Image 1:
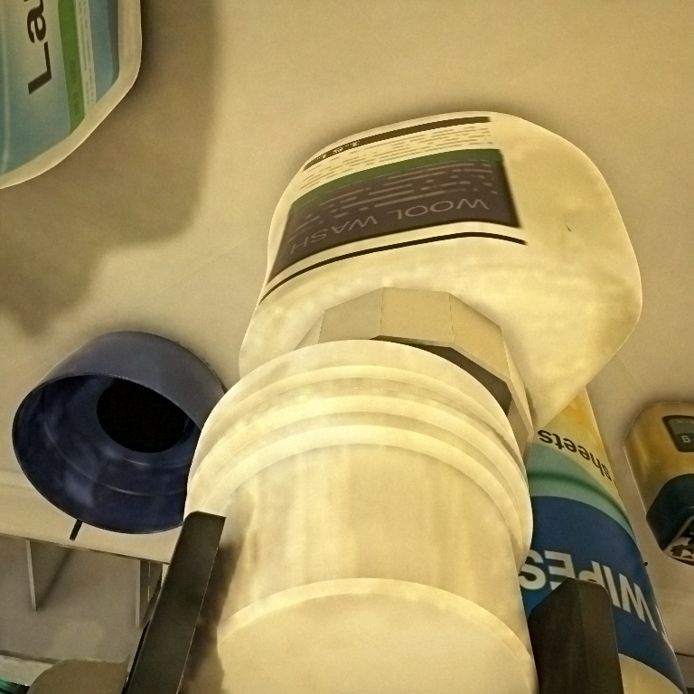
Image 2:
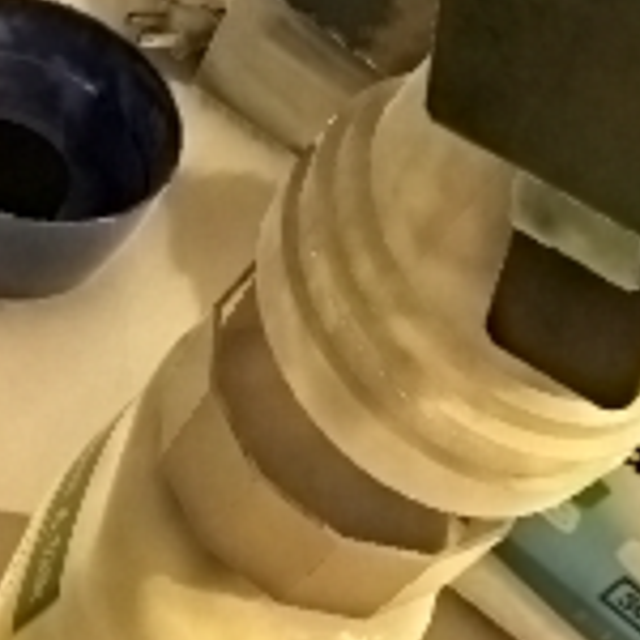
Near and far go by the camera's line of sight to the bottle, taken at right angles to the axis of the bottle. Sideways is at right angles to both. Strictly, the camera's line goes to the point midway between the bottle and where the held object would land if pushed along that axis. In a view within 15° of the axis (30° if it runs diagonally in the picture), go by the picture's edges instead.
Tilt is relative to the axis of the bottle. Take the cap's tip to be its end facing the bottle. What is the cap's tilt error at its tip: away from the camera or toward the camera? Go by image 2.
The tip is off by 4° away from the camera.
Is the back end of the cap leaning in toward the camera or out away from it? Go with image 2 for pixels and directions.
toward
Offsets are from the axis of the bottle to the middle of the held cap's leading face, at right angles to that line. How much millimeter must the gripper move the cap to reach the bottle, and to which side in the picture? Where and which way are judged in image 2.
0.7 mm to the left
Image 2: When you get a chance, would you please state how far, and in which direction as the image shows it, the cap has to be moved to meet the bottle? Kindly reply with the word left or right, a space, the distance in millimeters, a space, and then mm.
left 0.7 mm
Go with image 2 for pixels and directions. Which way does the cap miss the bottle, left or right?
right
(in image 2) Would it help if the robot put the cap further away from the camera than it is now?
No
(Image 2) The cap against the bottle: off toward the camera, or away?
away
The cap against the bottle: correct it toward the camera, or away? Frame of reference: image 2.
toward the camera
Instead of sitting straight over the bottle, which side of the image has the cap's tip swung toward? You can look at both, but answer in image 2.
Left
